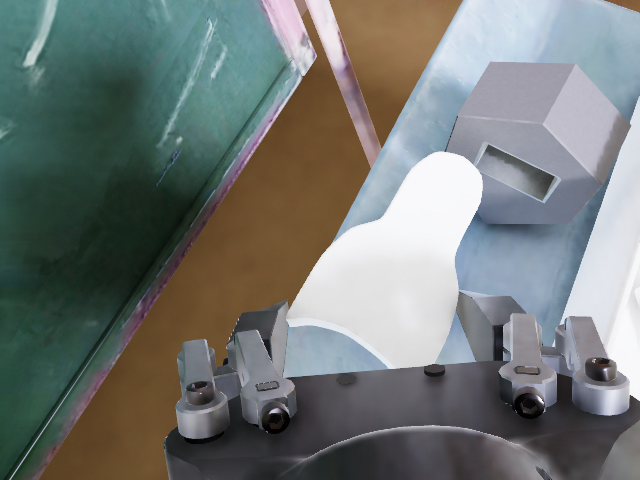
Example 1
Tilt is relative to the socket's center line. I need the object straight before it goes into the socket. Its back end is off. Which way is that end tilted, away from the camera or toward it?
Away from the camera.
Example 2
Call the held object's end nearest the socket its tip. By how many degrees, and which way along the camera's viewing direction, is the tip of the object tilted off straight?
8.1° toward the camera
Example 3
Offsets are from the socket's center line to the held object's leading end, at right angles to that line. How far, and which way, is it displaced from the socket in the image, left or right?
20.3 mm left
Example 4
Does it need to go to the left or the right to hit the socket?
right
